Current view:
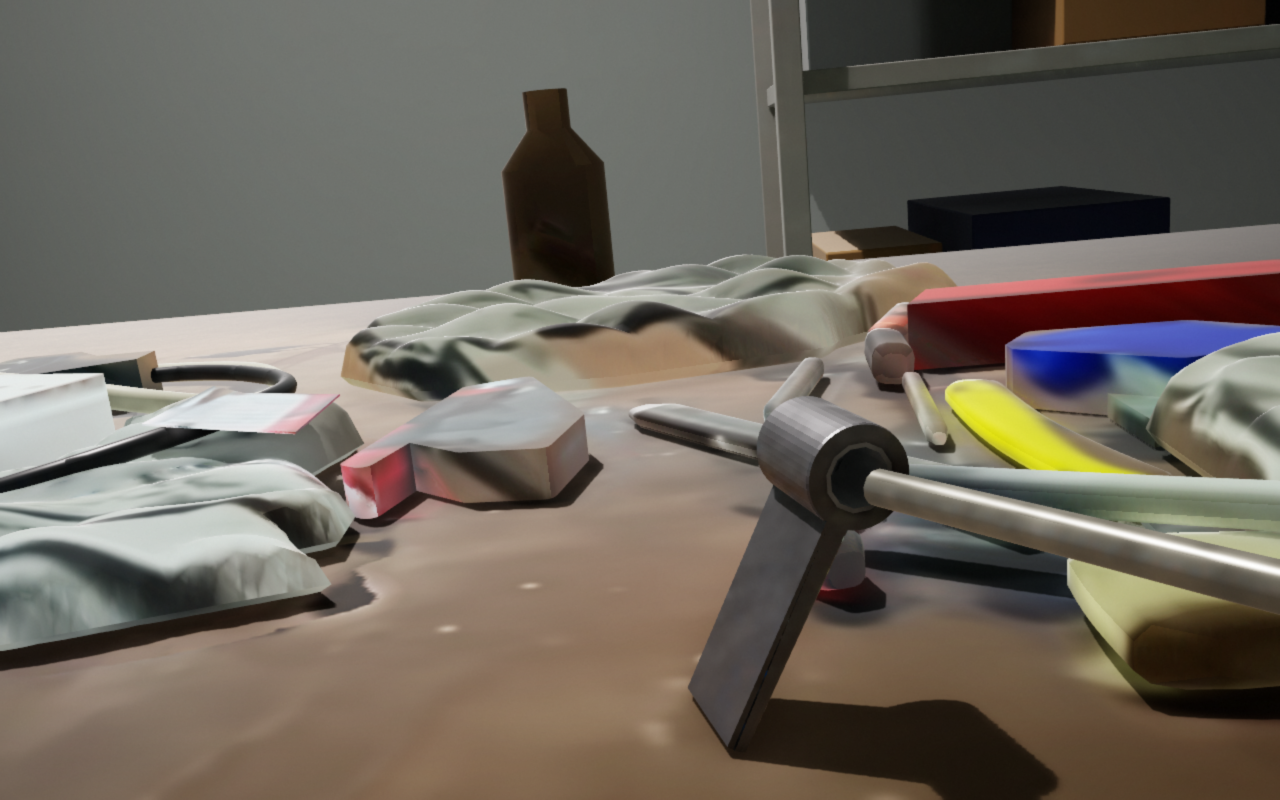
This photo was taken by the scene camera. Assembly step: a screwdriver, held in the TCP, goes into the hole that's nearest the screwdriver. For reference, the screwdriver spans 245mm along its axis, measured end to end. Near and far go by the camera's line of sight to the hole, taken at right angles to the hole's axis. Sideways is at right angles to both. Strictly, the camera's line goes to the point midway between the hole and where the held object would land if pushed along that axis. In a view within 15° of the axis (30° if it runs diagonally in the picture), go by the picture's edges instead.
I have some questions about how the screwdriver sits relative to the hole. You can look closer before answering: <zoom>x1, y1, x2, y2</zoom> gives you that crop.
<zoom>780, 380, 1010, 610</zoom>
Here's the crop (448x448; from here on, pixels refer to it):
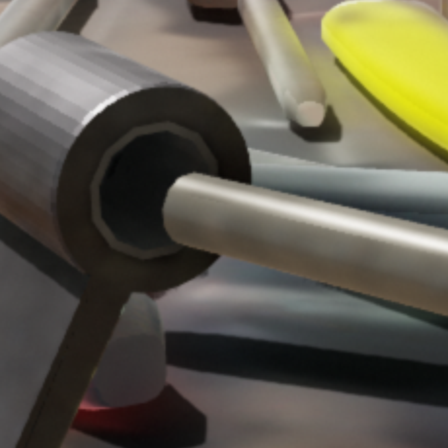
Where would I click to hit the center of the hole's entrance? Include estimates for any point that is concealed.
(155, 190)
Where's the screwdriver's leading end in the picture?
(189, 208)
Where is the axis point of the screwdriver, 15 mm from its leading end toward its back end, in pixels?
(354, 249)
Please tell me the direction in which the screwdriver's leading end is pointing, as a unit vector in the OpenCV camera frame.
[-0.52, -0.11, 0.85]
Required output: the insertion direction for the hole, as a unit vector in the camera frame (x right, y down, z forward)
[-0.26, -0.20, 0.94]
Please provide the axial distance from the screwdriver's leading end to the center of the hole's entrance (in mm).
5
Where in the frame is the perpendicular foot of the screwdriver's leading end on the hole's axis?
(186, 208)
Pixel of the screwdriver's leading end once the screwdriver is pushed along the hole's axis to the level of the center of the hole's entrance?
(159, 190)
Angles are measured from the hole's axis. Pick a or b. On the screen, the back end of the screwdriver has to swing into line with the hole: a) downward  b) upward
a
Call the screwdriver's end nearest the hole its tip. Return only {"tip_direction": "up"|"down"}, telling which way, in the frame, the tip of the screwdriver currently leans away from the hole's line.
{"tip_direction": "down"}
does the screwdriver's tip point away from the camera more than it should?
no
